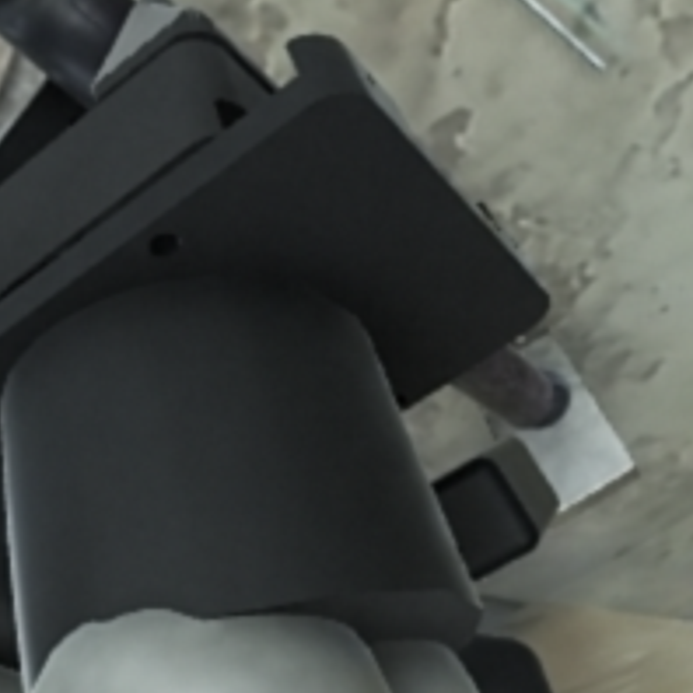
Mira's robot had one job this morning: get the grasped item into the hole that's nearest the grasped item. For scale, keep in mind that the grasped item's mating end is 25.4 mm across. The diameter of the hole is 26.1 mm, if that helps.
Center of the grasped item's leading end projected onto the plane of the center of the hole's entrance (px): [530, 407]
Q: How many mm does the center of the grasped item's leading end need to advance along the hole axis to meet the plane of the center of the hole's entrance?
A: Unclear at this size: roughly 0 to 28 mm. A closer look would settle it.
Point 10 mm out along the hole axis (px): [533, 391]
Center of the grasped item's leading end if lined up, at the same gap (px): [533, 391]
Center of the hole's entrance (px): [538, 398]
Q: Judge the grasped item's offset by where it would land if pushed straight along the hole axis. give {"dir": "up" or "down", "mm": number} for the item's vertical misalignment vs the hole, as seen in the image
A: {"dir": "down", "mm": 3}
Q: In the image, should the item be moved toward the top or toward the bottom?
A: Top
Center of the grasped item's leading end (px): [525, 400]
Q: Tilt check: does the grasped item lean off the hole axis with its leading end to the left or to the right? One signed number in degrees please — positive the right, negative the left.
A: 9.4
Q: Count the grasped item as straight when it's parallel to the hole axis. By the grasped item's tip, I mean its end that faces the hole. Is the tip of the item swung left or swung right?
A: It's swung right.
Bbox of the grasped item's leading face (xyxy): [497, 371, 554, 429]
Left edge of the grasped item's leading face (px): [497, 407]
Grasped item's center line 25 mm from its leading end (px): [502, 381]
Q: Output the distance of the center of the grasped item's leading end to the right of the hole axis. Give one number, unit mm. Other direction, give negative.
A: -4
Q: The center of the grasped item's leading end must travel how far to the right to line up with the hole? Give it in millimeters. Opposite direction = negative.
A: 4
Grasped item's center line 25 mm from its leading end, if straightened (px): [512, 381]
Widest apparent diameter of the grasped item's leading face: 62 px
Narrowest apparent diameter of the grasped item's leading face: 53 px
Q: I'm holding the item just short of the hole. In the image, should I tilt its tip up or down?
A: Up
